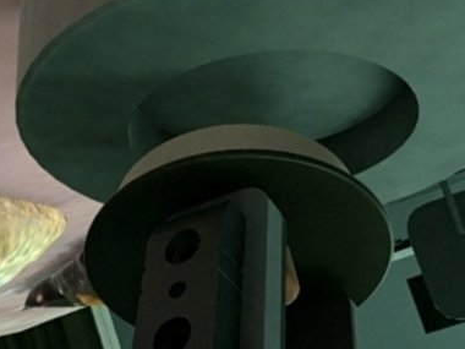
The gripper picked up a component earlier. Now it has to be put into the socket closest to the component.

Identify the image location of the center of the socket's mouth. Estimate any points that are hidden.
(272, 134)

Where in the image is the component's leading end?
(236, 214)

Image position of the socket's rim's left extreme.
(130, 145)

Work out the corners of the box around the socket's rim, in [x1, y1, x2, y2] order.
[128, 49, 419, 193]

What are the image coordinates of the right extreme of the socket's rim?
(417, 123)

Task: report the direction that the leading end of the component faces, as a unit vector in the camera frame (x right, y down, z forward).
[-0.05, -0.77, 0.64]

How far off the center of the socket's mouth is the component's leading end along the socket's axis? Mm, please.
17 mm

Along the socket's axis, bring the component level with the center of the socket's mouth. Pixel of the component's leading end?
(231, 140)

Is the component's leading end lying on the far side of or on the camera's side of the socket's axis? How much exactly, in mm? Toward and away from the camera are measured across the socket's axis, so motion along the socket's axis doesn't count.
Far side, 1 mm

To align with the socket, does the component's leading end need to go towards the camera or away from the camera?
Towards

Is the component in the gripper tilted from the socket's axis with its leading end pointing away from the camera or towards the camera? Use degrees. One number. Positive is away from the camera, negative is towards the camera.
19

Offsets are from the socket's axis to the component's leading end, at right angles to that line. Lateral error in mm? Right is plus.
-9 mm

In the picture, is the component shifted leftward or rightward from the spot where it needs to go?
It's shifted leftward.
